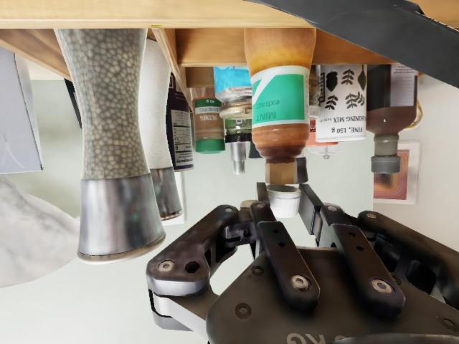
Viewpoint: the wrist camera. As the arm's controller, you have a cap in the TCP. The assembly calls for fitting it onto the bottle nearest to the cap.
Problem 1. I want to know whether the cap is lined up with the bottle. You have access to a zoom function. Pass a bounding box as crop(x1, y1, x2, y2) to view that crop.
crop(220, 160, 320, 260)
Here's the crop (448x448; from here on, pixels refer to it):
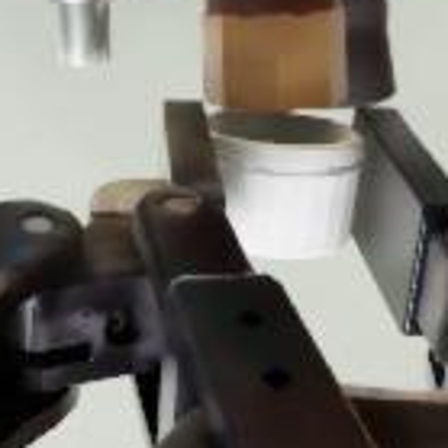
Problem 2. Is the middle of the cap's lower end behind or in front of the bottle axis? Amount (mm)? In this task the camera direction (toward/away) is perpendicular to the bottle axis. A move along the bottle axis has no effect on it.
Hard to tell from this view: probably between 11.0 mm in front and 5.0 mm behind. A closer look or another angle would help.
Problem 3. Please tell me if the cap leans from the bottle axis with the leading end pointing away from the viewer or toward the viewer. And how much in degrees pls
Toward, 1°
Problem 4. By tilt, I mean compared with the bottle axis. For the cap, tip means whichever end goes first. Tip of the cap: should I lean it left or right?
Left.
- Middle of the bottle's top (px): (274, 100)
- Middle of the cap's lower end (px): (275, 126)
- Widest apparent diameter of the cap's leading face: 179 px
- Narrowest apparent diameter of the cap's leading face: 36 px
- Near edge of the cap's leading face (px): (275, 146)
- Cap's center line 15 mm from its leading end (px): (268, 209)
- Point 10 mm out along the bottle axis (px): (275, 154)
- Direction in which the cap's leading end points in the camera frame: [0.04, -0.99, -0.15]
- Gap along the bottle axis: 3.8 mm
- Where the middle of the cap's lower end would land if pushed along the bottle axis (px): (274, 105)
